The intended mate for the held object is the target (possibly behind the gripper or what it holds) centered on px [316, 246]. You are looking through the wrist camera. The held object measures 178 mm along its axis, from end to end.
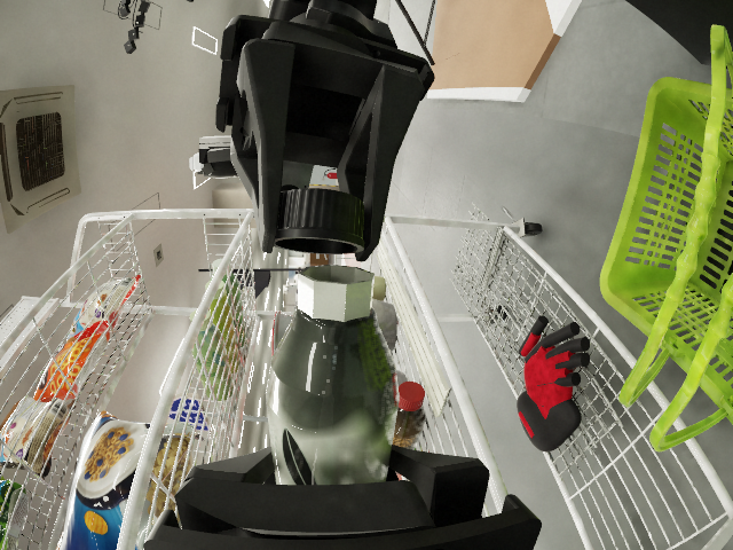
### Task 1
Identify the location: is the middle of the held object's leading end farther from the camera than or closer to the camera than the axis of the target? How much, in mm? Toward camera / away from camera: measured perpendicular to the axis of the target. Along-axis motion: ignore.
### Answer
Can't tell exactly from this view: somewhere between 2 mm closer and 8 mm farther. I'd look again from closer, or from another side.
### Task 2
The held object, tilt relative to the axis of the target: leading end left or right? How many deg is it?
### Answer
0°
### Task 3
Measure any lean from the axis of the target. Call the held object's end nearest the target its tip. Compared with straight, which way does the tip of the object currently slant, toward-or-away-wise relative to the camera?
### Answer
Toward the camera
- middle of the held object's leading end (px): [337, 273]
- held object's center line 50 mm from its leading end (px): [332, 394]
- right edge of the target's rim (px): [358, 248]
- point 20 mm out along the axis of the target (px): [313, 305]
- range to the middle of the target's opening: 11.3 cm
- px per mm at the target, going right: 2.9
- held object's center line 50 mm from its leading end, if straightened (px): [332, 414]
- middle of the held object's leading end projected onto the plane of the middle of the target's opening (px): [338, 248]
